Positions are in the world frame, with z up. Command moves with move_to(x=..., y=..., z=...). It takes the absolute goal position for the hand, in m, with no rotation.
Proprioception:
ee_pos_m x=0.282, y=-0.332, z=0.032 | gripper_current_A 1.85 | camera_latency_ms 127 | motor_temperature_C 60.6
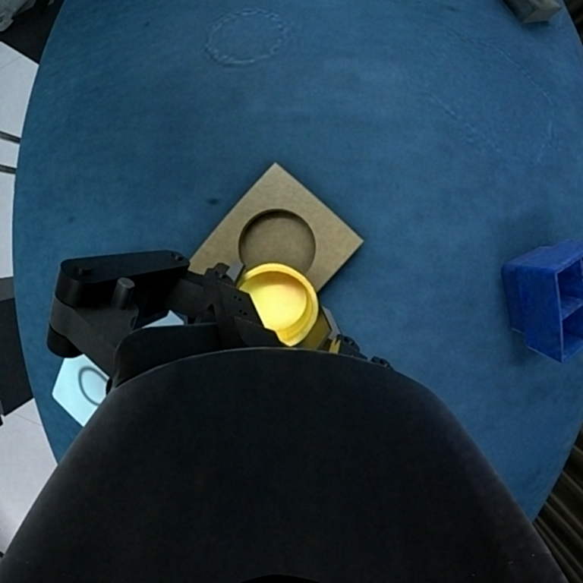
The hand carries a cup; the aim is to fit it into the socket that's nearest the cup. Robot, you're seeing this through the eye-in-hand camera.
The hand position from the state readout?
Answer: x=0.282, y=-0.332, z=0.032

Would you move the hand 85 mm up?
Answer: move_to(x=0.282, y=-0.332, z=0.117)
